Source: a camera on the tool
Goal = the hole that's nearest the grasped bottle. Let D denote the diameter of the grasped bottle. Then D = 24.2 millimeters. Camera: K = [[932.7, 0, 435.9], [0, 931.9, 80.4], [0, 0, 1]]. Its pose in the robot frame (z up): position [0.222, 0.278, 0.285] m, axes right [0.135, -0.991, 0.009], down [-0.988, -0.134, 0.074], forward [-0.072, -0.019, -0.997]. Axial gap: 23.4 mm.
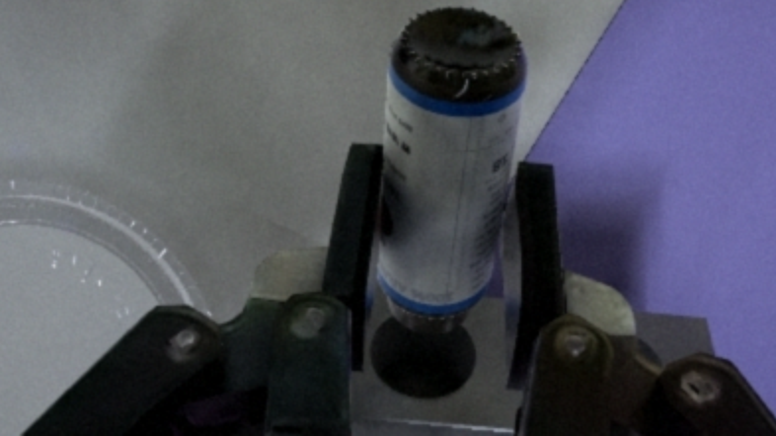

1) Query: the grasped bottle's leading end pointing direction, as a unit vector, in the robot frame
[-0.82, -0.04, -0.57]
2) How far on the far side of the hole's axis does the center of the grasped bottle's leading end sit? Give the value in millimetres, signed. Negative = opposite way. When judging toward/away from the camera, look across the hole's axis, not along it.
-3.6
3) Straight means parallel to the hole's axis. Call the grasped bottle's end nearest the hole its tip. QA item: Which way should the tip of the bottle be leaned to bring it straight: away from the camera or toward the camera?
The tip should be leaned 2.0° toward the camera.
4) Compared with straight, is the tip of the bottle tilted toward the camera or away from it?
The tip is tilted 2.0° away from the camera.
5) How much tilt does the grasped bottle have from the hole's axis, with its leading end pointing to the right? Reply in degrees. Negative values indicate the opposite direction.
+0.4
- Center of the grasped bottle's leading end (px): (430, 299)
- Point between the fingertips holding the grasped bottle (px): (443, 187)
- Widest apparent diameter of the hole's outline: 106 px
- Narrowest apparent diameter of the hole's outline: 88 px
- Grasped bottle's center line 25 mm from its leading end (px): (439, 220)
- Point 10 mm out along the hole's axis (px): (426, 324)
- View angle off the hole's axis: 37.0°
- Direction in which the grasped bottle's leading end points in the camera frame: [-0.08, 0.78, 0.63]
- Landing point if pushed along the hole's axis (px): (421, 365)
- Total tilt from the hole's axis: 2.0°
